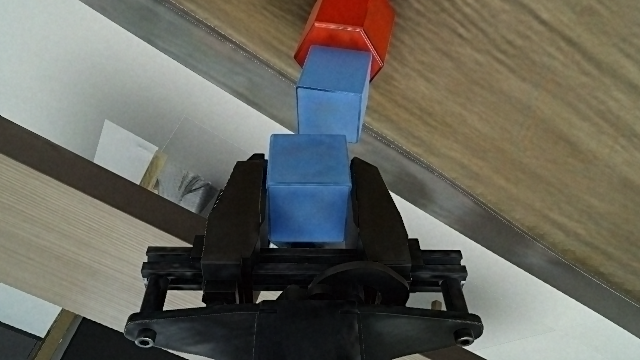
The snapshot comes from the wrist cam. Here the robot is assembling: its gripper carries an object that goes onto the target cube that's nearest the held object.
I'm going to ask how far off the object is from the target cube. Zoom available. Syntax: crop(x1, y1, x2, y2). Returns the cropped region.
crop(220, 40, 450, 270)
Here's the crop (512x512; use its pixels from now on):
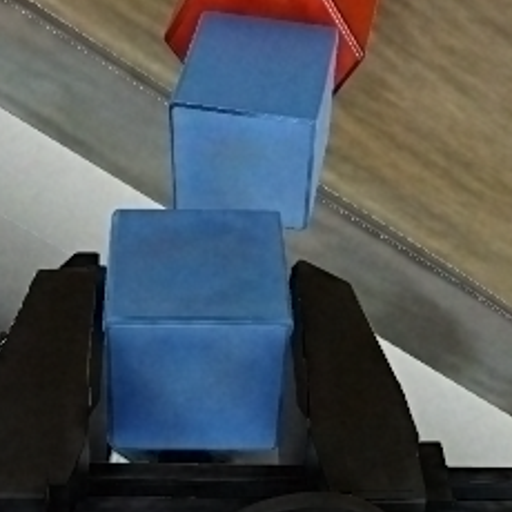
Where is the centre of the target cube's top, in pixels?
(240, 170)
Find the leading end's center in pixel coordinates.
(194, 275)
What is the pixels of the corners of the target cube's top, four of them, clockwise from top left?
(166, 100), (317, 122), (307, 234), (172, 213)
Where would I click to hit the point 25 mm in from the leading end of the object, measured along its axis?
(196, 371)
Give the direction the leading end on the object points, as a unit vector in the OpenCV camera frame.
[-0.03, -0.65, 0.76]
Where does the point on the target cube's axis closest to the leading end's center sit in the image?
(210, 272)
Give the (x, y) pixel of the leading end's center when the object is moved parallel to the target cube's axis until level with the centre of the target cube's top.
(225, 174)
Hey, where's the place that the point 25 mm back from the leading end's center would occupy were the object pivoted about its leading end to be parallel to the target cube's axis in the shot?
(160, 386)
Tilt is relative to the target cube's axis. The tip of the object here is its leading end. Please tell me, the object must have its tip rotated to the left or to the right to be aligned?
To the right.
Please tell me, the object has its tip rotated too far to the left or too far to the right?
Too far to the left.
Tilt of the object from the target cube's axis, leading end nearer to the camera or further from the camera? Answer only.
further
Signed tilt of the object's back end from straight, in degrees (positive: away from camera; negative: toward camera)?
-13°
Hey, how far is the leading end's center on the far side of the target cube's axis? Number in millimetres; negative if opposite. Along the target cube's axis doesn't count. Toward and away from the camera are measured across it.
2.3
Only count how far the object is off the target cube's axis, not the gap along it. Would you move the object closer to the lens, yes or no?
Yes
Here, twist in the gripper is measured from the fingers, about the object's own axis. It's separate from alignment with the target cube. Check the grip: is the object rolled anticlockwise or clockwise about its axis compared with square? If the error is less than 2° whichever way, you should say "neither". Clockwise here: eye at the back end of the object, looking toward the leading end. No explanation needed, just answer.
neither
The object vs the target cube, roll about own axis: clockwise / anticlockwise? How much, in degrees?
clockwise, 1°
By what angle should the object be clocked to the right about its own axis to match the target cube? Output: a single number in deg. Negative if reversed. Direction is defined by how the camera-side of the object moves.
-1
